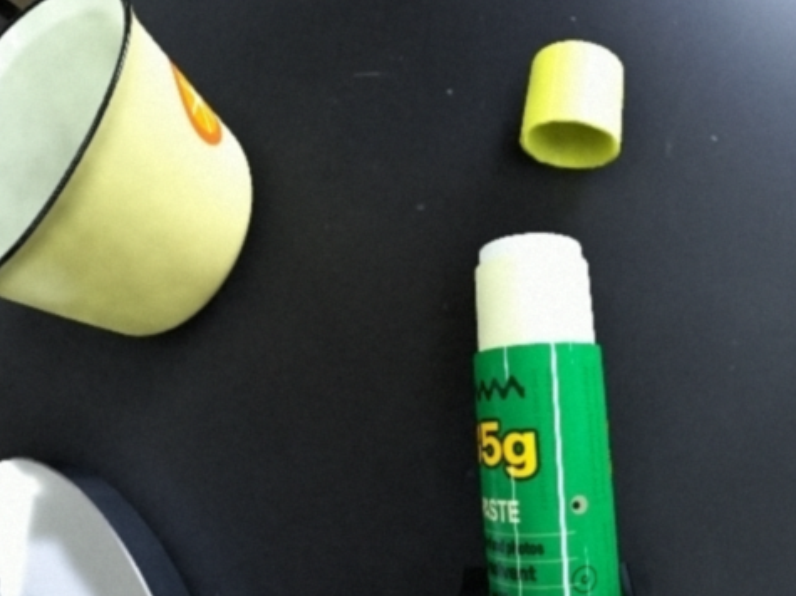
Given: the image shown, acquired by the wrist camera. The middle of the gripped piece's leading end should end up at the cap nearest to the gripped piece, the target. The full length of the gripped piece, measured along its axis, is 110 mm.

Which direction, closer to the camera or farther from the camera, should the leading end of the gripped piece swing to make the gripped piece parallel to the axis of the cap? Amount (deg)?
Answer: Farther, 1 degree
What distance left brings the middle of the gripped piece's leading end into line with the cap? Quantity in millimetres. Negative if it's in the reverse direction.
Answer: -7
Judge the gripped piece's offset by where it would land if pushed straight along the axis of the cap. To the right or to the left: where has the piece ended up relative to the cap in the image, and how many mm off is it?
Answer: To the left, 7 mm
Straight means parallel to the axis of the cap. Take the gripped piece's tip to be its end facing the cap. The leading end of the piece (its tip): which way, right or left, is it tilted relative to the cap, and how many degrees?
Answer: Left, 10°
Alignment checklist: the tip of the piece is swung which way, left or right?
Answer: left
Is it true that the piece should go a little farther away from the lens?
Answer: Yes
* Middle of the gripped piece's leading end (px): (530, 249)
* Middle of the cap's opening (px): (569, 146)
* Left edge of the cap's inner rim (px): (523, 141)
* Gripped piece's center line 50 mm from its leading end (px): (544, 458)
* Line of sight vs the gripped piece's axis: 72 degrees
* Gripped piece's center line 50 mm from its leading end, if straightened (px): (505, 457)
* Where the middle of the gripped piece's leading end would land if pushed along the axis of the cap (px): (547, 110)
